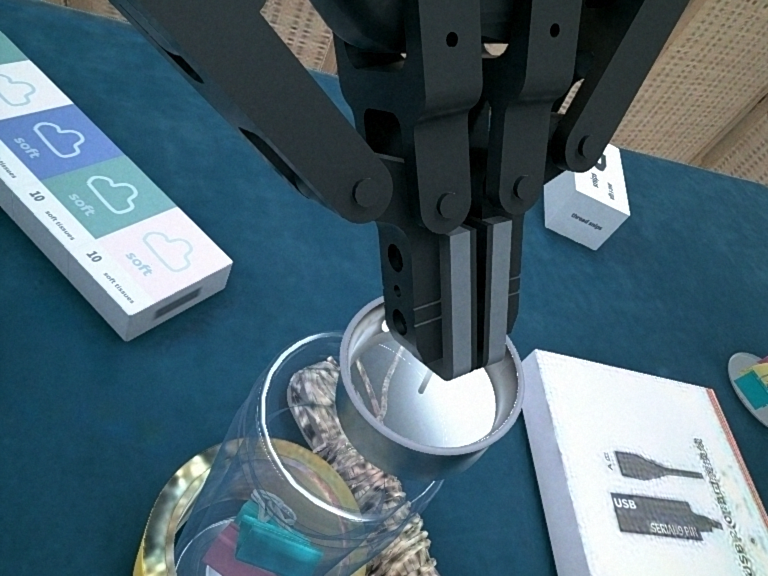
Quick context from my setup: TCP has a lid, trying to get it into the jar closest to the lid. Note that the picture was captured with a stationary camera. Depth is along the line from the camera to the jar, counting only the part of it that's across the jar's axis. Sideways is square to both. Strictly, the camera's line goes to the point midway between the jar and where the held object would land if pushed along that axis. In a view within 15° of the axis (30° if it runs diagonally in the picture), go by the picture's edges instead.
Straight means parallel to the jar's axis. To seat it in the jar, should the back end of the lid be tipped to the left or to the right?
right

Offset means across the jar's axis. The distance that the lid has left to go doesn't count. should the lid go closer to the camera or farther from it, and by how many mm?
closer to the camera, 11.0 mm

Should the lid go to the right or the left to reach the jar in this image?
The left

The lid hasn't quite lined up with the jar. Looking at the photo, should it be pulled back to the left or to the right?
It should be pulled back to the left.

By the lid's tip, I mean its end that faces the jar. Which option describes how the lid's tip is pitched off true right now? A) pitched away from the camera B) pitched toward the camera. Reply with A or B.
A
